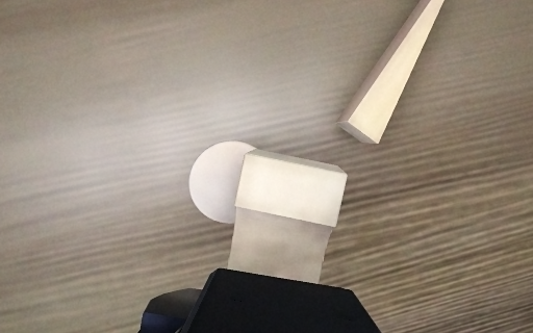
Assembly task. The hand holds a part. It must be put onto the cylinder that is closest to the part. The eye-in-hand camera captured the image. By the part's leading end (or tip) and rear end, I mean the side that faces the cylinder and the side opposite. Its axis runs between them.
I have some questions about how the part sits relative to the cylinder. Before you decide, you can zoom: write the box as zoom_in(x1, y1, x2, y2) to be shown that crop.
zoom_in(140, 0, 440, 300)
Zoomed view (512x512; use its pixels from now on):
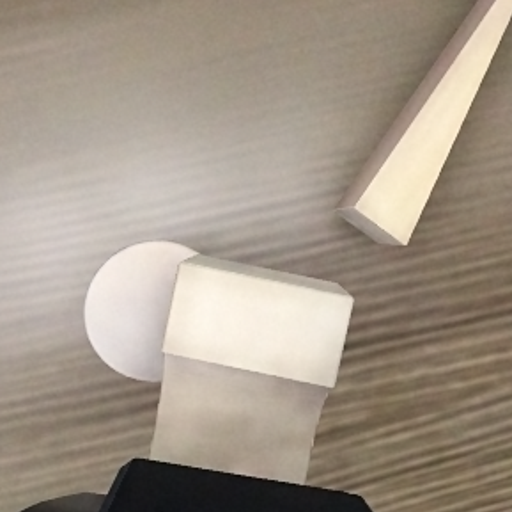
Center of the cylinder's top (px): (156, 312)
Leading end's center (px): (235, 419)
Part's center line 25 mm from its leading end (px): (229, 456)
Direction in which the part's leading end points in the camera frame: [0.07, -0.07, 1.00]
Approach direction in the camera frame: [-0.06, -0.07, 1.00]
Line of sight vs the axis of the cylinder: 6°
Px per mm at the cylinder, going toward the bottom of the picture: 4.9
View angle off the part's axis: 14°
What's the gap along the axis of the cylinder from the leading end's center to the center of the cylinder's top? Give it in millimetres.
Unclear when looking along the axis: about 0 to 10 mm. A side view would settle it.
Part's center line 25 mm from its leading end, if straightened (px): (249, 455)
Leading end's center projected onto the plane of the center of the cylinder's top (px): (233, 412)
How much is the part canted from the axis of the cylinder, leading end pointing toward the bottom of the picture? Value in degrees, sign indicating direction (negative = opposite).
0
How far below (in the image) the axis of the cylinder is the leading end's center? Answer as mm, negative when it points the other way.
21.1
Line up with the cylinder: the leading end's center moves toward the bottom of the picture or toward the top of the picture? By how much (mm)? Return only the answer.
Up, 21.1 mm
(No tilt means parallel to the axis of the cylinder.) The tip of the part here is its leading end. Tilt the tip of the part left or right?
Left
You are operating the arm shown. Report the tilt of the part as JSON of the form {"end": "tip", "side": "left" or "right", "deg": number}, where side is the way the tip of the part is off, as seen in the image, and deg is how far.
{"end": "tip", "side": "right", "deg": 7}
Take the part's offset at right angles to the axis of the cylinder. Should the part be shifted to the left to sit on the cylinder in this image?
Yes
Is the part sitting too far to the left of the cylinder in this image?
No
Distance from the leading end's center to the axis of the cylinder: 26.4 mm
